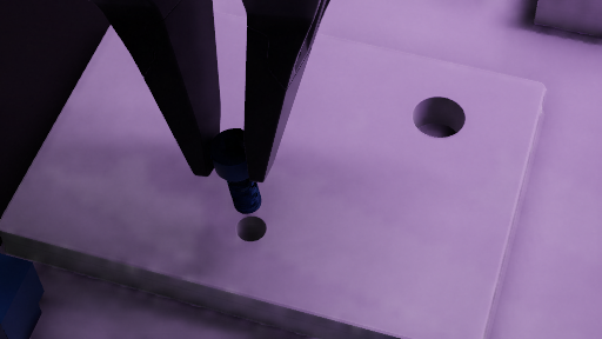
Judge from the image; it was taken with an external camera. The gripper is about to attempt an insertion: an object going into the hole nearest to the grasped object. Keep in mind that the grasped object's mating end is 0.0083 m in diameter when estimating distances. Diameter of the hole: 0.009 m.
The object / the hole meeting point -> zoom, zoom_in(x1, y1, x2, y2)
zoom_in(210, 120, 360, 270)
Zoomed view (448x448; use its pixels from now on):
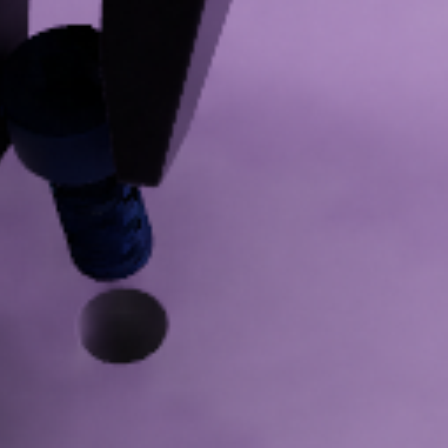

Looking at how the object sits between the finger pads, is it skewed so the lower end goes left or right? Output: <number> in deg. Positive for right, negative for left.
-1.3

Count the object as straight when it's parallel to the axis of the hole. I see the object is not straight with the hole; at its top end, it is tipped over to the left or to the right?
It is tipped to the left.

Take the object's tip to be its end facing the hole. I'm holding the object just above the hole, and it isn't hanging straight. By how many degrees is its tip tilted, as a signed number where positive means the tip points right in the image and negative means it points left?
5.4°

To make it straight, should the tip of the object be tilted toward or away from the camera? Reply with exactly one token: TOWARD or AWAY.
TOWARD

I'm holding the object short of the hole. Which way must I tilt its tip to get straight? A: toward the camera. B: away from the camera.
A

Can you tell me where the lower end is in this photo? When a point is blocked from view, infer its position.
(113, 249)

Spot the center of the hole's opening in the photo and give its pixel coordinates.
(121, 325)

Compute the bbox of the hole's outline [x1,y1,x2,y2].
[77, 288, 166, 362]

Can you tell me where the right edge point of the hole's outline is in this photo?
(166, 320)

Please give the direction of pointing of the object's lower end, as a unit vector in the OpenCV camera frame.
[0.11, 0.56, 0.82]

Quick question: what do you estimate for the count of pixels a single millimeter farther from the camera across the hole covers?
8.3

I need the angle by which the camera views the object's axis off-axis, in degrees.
34.0 degrees

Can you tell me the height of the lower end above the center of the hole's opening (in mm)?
13.3 mm

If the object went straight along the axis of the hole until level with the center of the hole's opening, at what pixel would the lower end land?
(121, 324)
